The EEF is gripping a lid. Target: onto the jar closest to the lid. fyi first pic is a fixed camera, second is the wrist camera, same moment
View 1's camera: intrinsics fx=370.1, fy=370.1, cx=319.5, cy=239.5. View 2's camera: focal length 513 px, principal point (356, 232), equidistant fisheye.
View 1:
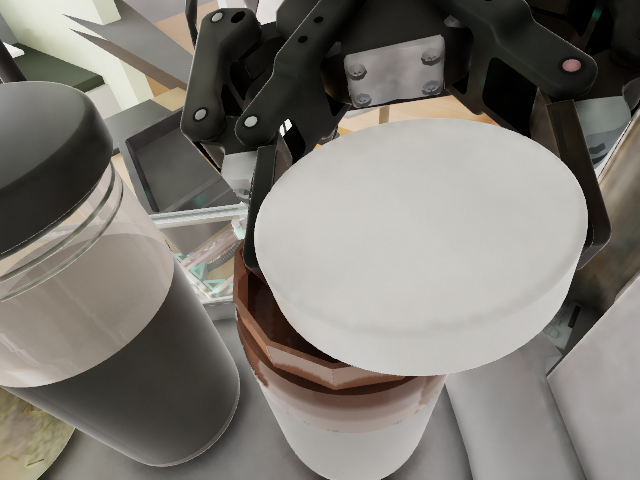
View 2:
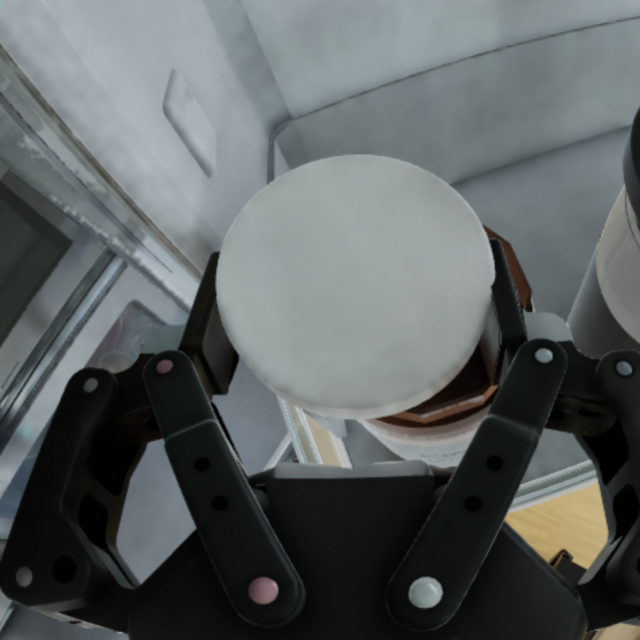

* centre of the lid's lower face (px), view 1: (405, 241)
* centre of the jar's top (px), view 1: (344, 257)
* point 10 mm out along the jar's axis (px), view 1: (343, 233)
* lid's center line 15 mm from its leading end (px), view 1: (401, 197)
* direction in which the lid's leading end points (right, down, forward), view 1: [0.23, 0.70, 0.68]
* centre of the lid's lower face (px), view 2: (356, 289)
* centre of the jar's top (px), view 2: (418, 301)
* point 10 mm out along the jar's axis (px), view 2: (414, 287)
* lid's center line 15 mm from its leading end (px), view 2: (353, 266)
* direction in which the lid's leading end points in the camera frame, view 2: [0.05, 0.50, 0.86]
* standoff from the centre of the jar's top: 9 mm
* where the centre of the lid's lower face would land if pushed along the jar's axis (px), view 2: (362, 302)
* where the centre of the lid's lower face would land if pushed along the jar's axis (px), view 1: (402, 263)

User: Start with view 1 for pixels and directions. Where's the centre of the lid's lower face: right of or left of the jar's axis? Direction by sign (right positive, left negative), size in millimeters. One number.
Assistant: +16

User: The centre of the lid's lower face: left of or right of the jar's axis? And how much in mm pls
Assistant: right, 16 mm

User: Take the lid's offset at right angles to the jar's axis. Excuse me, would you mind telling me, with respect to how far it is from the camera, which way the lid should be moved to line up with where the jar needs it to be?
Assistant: Farther from the camera

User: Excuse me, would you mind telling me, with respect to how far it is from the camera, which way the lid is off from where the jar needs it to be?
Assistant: Too near the camera

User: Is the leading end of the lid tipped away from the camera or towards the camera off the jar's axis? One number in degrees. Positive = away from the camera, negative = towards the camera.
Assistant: -2

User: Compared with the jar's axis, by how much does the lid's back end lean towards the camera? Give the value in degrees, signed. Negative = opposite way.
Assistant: -2

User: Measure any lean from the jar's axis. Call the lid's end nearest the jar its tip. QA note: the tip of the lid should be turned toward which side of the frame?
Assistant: Left

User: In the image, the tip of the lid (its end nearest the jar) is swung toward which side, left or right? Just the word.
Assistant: right

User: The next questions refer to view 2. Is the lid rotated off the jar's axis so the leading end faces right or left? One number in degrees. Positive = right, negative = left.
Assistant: -8

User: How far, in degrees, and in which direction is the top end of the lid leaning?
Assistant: 8° to the right
